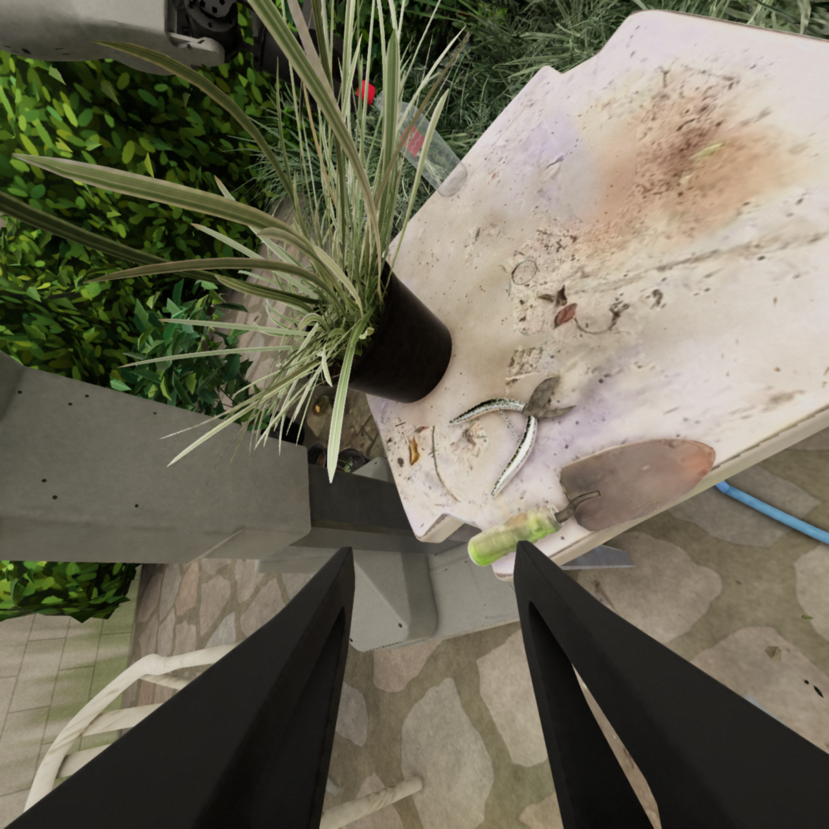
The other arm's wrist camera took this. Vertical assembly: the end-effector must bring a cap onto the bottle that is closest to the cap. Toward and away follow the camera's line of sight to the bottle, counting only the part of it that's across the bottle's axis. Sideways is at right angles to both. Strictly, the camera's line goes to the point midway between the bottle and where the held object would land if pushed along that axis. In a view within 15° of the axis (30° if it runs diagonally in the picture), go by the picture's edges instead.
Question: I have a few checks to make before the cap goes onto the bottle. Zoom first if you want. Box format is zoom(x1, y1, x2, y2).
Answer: zoom(310, 60, 410, 160)
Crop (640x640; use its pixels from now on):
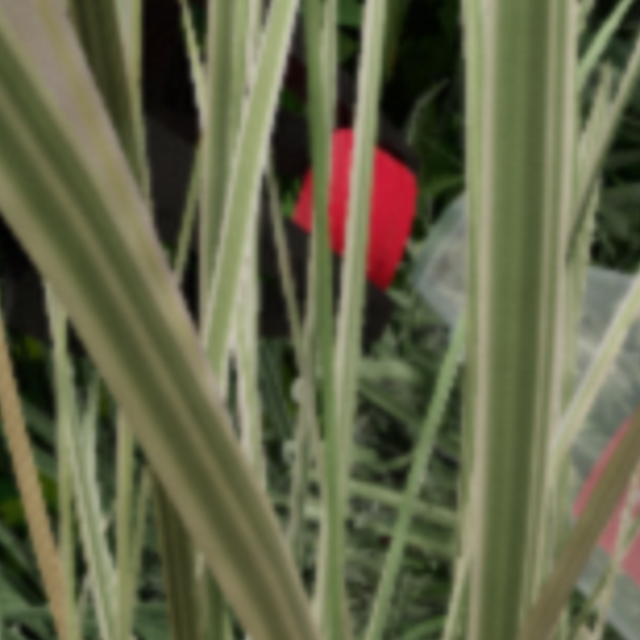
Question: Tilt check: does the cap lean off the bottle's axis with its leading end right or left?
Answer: Right
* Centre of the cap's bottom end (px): (382, 247)
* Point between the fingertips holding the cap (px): (401, 253)
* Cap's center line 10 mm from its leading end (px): (345, 221)
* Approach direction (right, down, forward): [0.67, 0.28, 0.68]
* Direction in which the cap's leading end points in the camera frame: [0.80, 0.14, 0.58]
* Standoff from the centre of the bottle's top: 10.0 mm
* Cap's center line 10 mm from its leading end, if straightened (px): (350, 212)
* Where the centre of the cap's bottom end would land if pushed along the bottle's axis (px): (413, 282)
